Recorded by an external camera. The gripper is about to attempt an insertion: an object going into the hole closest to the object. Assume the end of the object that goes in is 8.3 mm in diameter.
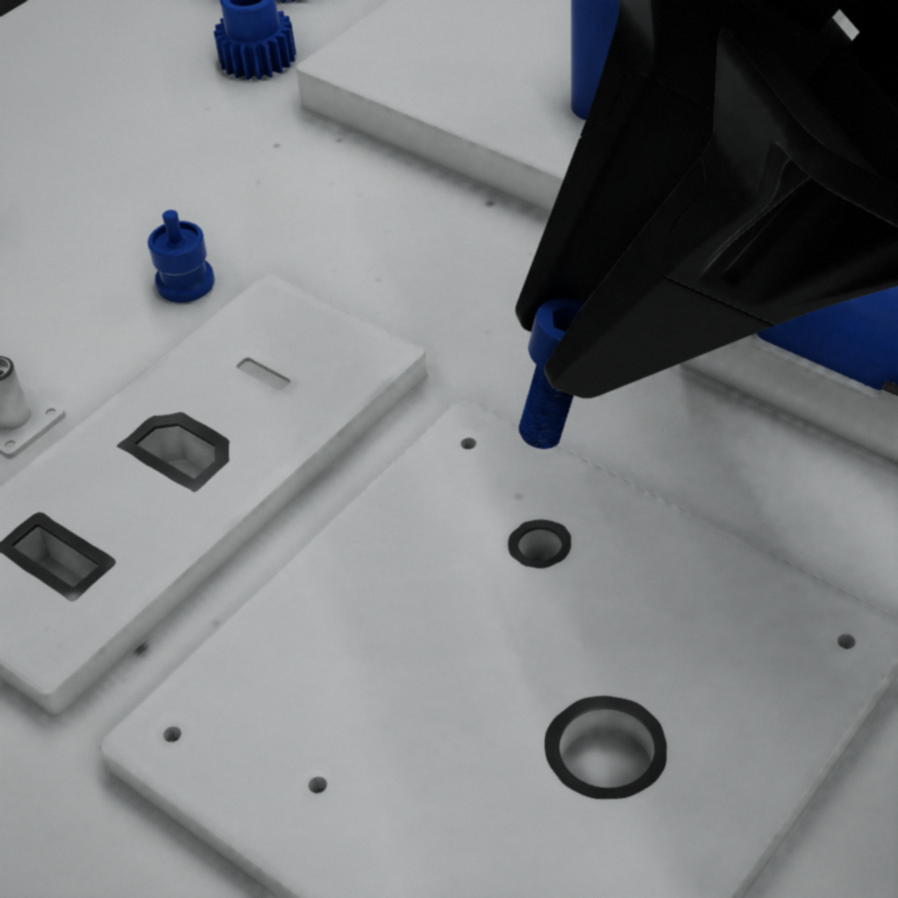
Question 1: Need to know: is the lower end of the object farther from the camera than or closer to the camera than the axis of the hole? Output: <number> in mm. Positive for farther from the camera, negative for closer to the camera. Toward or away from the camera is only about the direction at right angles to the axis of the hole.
2.7

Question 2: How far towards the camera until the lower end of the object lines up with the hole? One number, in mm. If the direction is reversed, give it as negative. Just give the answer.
2.7

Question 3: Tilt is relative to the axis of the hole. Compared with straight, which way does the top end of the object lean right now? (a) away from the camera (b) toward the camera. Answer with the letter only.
a

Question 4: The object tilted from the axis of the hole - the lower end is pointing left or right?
Left

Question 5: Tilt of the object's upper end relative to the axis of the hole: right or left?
Right

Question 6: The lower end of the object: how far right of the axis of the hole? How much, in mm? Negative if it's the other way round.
0.5

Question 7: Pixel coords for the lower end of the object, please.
(539, 434)

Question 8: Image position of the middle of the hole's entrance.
(540, 543)

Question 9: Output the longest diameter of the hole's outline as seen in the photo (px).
44

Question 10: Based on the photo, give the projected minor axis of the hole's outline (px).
33

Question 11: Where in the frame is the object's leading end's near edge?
(539, 449)

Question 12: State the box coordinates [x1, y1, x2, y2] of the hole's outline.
[518, 526, 561, 560]

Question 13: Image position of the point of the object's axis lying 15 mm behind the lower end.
(555, 376)

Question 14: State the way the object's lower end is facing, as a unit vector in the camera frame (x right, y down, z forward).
[-0.16, 0.70, 0.69]

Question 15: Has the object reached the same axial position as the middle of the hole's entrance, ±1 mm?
No

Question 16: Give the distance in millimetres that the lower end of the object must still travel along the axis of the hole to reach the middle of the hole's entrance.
29.2 mm

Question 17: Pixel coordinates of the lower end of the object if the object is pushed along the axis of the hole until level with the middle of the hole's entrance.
(542, 533)
